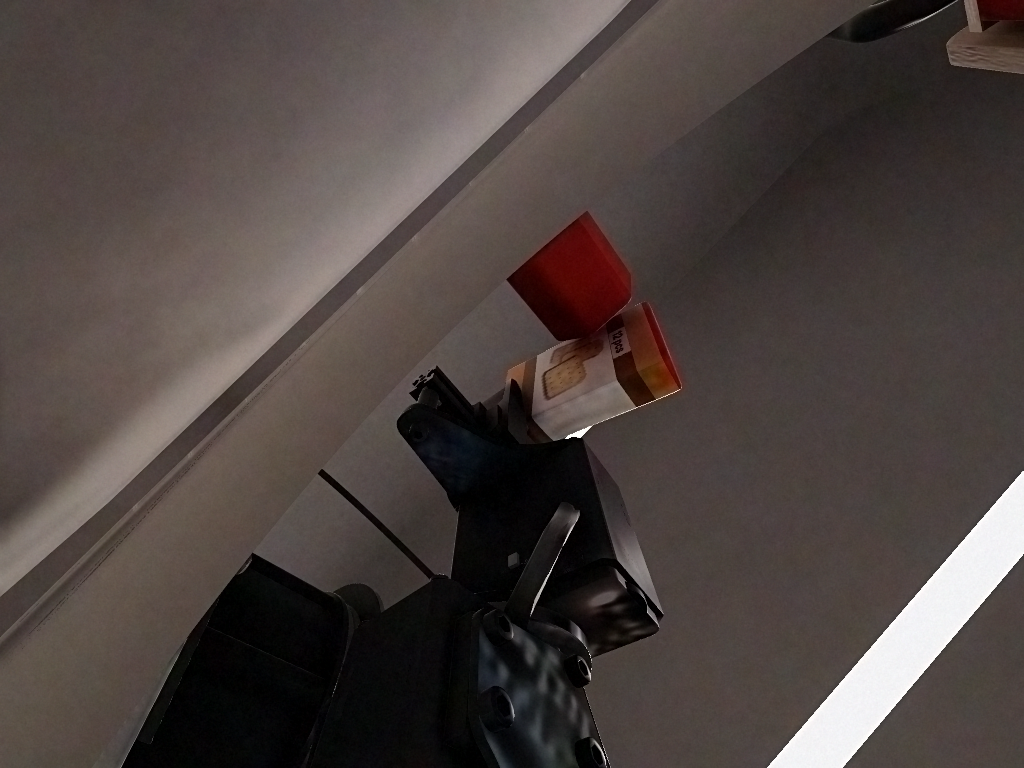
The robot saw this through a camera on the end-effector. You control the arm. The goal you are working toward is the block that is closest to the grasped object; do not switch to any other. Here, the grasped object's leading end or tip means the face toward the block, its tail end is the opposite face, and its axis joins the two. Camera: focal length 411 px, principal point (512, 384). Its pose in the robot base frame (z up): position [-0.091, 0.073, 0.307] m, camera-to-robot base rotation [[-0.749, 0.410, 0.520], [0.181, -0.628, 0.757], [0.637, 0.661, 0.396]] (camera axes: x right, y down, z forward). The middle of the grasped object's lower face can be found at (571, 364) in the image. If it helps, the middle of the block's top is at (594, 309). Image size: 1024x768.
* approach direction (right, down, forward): [-0.64, -0.66, -0.40]
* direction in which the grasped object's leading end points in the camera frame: [-0.56, -0.71, -0.42]
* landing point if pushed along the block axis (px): (563, 355)
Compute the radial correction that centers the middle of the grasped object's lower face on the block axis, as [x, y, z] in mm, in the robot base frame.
[-14.4, 25.3, 0.0]
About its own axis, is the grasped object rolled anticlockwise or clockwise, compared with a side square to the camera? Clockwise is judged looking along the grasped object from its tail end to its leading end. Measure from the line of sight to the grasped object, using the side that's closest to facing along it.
anticlockwise
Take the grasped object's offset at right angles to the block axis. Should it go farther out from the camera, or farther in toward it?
Farther out from the camera, 18.2 mm.
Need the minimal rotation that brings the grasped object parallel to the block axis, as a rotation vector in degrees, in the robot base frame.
[-2, -5, 0]
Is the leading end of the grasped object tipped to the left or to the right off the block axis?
right
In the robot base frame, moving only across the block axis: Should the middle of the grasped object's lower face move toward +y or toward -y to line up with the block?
+y
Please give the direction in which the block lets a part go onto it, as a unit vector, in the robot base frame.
[0.00, 0.00, -1.00]
